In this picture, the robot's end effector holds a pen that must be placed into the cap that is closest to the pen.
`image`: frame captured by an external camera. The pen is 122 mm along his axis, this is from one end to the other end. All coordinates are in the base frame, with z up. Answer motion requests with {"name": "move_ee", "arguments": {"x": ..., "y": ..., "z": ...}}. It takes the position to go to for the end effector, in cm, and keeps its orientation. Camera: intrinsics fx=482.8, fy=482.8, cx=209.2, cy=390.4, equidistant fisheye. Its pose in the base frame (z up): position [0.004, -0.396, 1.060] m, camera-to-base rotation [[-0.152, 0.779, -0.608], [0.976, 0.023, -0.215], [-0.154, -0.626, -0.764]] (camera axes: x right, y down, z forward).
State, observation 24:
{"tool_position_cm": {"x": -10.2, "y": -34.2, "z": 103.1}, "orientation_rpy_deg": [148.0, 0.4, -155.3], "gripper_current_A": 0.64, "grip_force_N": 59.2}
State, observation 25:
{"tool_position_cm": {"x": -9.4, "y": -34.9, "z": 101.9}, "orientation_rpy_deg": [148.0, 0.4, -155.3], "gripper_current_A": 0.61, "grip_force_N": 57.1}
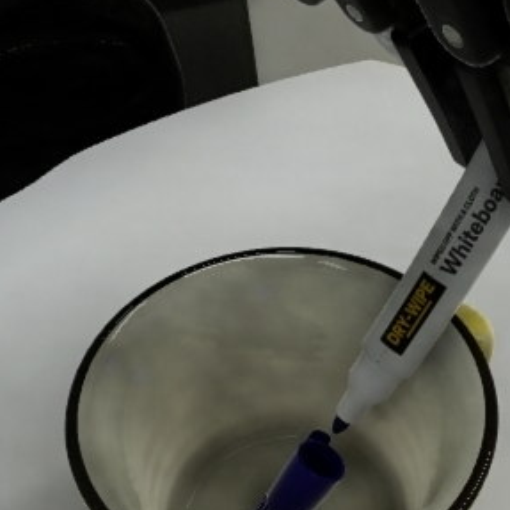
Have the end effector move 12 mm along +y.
{"name": "move_ee", "arguments": {"x": -9.4, "y": -33.7, "z": 101.9}}
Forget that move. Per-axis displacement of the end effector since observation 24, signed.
{"x": 0.8, "y": -0.7, "z": -1.2}
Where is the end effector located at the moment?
{"x": -9.4, "y": -34.9, "z": 101.9}
